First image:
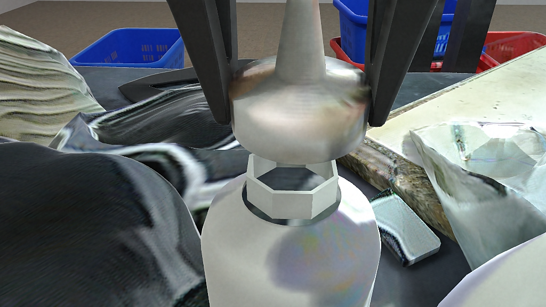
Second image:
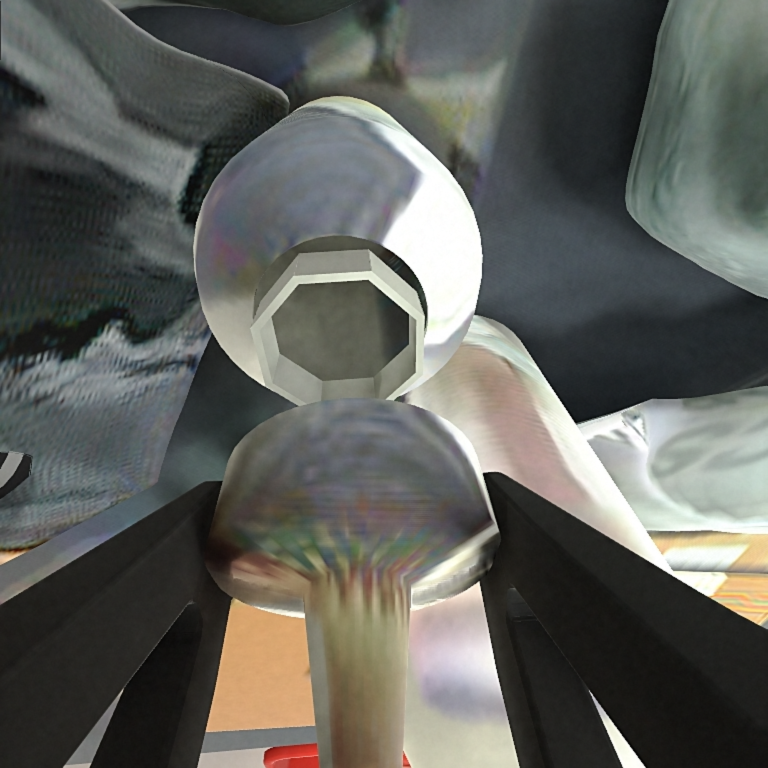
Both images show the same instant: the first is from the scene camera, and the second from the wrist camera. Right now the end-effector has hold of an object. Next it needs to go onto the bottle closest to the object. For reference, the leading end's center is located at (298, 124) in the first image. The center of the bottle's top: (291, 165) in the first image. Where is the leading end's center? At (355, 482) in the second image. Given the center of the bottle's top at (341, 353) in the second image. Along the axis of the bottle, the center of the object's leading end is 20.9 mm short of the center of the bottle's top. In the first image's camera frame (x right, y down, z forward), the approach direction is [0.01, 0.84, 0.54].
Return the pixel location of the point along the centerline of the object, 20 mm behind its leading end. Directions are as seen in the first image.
(300, 57)
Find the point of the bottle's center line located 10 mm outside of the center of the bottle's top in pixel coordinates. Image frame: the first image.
(292, 139)
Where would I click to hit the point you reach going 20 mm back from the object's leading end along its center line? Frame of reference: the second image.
(358, 628)
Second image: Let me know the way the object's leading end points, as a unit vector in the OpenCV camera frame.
[-0.07, -0.67, 0.74]
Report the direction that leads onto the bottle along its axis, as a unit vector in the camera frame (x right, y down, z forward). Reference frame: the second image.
[-0.07, -0.59, 0.80]
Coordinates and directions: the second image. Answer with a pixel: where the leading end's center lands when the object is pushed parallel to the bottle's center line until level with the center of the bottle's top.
(353, 396)
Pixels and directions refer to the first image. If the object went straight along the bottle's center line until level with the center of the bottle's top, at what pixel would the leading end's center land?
(296, 183)
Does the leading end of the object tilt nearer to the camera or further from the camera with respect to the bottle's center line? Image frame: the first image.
Further
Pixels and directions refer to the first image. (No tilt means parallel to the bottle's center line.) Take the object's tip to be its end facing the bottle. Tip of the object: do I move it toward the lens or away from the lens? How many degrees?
Toward the lens, 5°
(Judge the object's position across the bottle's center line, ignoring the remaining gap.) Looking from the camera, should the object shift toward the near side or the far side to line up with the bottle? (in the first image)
Far side
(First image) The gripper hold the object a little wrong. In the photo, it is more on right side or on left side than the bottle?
Right side
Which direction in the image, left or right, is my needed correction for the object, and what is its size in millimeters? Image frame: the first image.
Left, 1.7 mm
